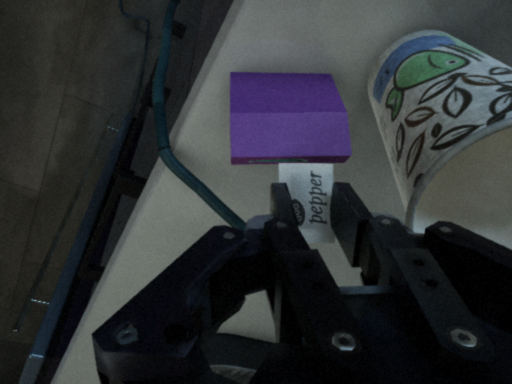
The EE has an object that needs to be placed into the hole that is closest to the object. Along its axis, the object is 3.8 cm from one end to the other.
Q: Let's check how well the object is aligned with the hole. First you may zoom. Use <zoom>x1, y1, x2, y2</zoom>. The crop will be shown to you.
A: <zoom>250, 90, 460, 300</zoom>
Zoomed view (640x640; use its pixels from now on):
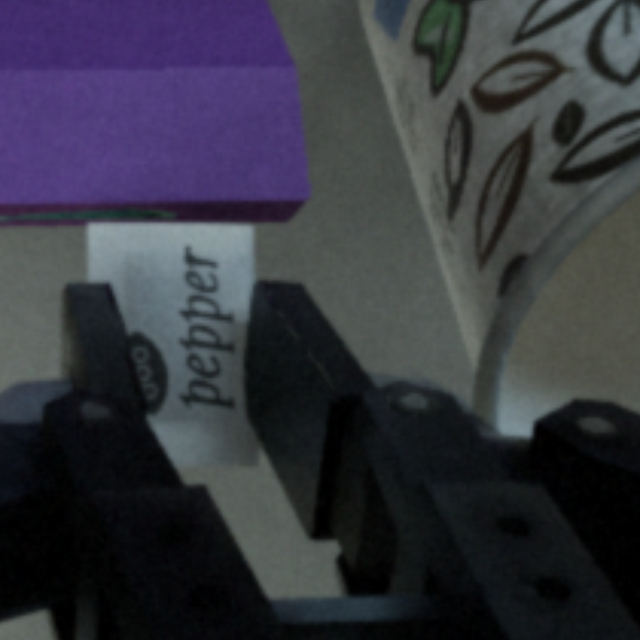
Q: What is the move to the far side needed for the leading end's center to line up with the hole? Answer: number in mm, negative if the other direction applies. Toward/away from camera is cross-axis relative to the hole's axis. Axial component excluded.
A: 10.6
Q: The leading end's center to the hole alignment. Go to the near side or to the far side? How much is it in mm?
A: Far side, 10.6 mm
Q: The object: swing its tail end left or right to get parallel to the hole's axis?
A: Right
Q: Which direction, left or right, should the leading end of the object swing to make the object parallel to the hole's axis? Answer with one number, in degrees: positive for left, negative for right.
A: 3
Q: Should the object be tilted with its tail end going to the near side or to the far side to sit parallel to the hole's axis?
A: Near side
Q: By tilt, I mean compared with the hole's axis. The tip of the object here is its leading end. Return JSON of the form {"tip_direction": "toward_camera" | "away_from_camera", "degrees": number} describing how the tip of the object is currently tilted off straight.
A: {"tip_direction": "toward_camera", "degrees": 6}
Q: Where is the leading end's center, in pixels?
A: (171, 223)
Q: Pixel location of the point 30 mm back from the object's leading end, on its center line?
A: (175, 413)
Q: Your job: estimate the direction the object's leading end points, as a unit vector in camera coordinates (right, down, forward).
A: [0.00, -0.99, 0.14]
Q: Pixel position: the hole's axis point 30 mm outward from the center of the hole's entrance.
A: (92, 388)
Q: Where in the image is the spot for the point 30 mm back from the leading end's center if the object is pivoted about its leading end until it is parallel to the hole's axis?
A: (186, 410)
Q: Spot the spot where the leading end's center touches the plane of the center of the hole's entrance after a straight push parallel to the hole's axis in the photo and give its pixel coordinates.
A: (168, 185)
